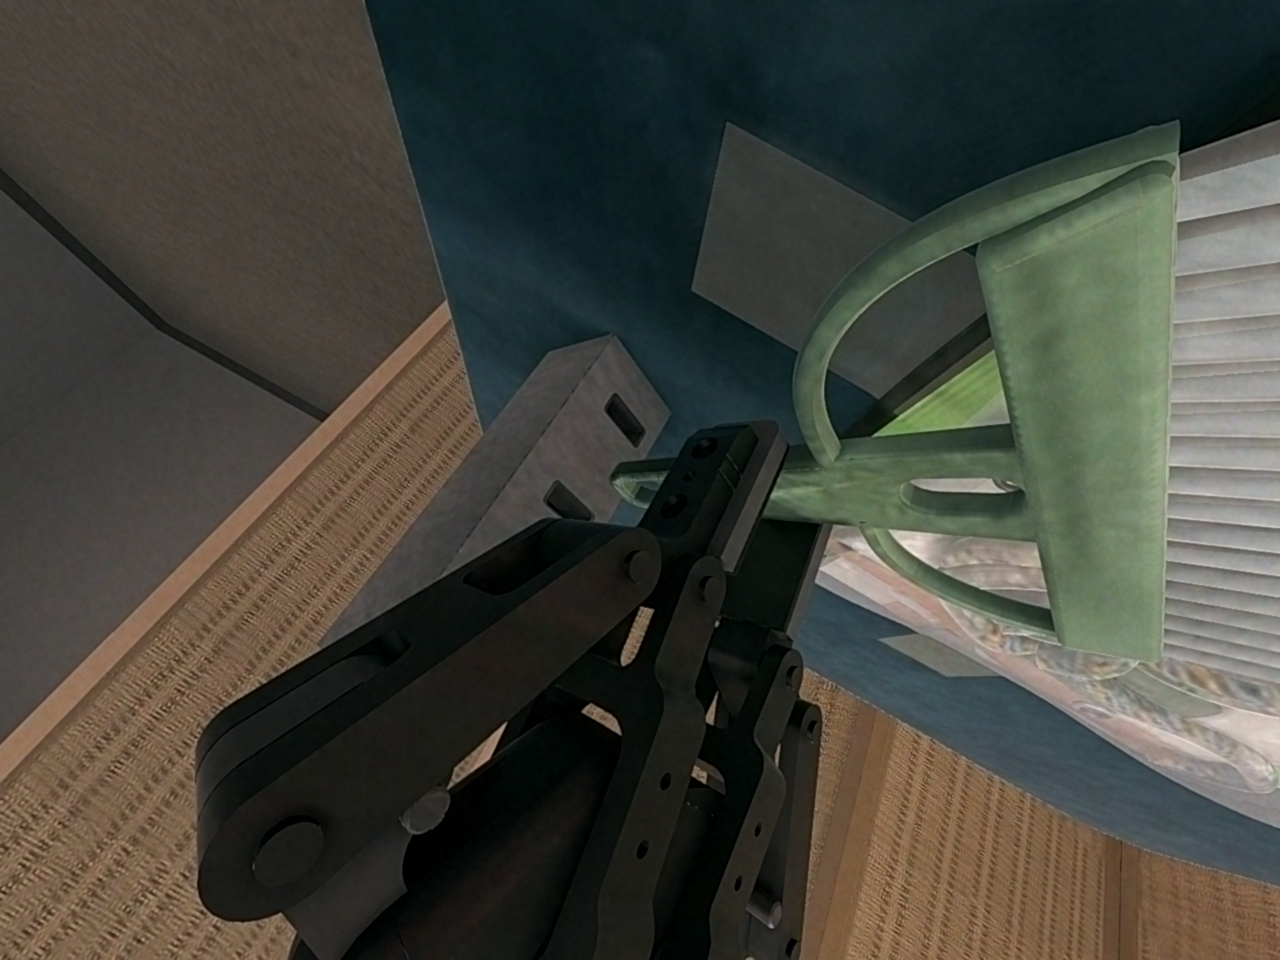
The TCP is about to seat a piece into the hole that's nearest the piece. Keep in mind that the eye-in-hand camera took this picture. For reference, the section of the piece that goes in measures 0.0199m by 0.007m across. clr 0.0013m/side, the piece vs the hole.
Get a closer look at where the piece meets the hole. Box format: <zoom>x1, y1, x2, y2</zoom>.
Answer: <zoom>500, 400, 690, 590</zoom>
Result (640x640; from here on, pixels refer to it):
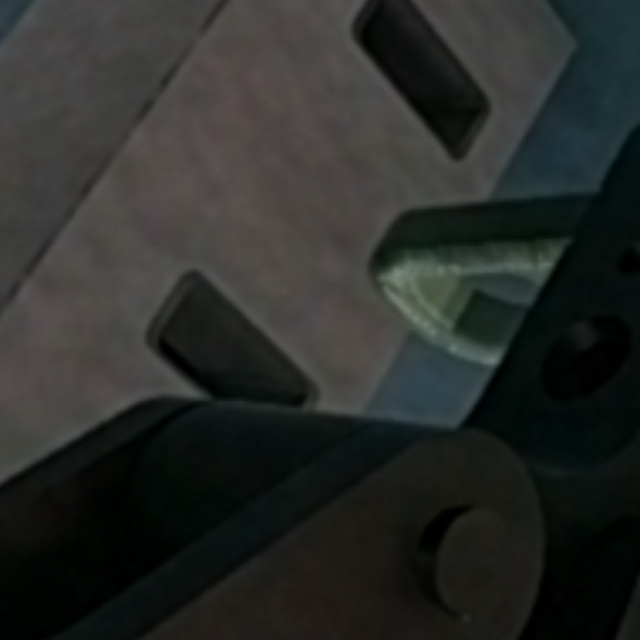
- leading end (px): (400,283)
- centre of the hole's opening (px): (236,367)
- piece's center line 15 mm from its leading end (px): (503,286)
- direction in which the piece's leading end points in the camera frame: [-0.70, -0.01, 0.71]
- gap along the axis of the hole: 0.027 m
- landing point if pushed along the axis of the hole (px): (239,274)
